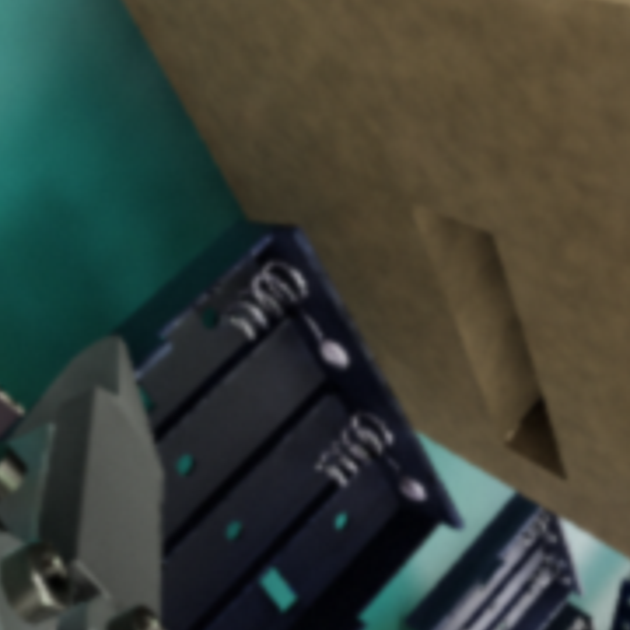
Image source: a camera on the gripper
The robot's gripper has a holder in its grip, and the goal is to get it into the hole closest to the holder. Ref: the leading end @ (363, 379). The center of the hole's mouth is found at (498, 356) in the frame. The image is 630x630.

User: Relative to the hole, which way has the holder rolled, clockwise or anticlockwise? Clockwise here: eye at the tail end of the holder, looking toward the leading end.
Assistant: Anticlockwise
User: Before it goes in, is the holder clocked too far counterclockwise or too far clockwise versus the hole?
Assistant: counterclockwise
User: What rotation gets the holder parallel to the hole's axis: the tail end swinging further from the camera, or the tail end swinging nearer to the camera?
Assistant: Further
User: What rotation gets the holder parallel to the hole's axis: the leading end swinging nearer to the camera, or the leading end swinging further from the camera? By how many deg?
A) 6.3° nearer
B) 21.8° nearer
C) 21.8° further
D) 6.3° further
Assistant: A
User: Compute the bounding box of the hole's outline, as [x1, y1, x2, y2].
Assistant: [407, 200, 567, 482]
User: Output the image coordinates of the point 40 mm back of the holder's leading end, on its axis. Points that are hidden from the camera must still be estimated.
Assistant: (186, 561)
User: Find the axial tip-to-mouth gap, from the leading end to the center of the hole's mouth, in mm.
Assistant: 18.9 mm
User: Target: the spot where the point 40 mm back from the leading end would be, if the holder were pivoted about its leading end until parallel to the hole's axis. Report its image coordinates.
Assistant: (186, 565)
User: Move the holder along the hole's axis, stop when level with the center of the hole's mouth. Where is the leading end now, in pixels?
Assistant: (439, 299)
